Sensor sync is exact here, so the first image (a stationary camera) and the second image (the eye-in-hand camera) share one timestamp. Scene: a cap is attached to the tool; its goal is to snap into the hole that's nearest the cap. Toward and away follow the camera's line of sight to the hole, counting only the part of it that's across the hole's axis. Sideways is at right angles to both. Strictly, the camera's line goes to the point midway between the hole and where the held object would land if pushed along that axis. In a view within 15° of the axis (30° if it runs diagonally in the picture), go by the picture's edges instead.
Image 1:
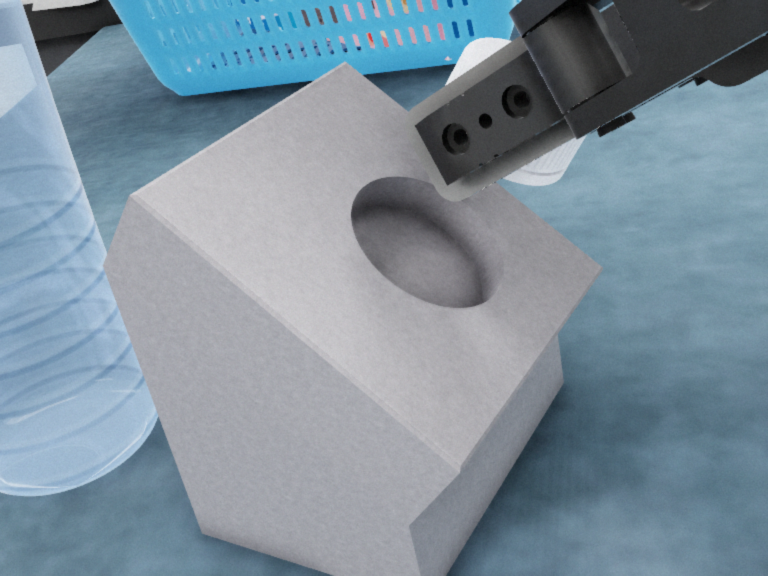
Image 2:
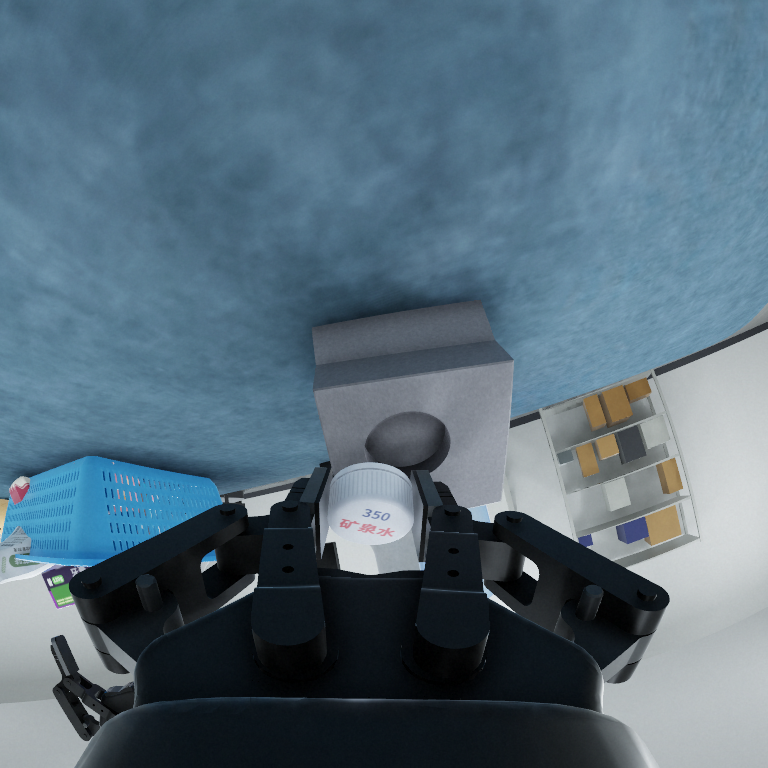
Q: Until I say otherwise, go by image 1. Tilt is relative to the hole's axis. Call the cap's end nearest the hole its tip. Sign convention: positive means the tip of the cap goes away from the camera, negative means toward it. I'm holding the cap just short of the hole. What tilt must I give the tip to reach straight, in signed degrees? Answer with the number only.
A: 6.4
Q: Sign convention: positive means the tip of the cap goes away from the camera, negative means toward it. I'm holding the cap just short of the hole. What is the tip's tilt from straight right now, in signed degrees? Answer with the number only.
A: -6.4
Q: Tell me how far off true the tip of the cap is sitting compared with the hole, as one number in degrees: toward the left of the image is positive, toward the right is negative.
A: -4.9°
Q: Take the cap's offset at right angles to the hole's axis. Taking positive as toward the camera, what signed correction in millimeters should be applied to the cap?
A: +18.5 mm
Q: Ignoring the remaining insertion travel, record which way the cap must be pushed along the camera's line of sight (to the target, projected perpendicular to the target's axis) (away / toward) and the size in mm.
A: Toward, 18.5 mm
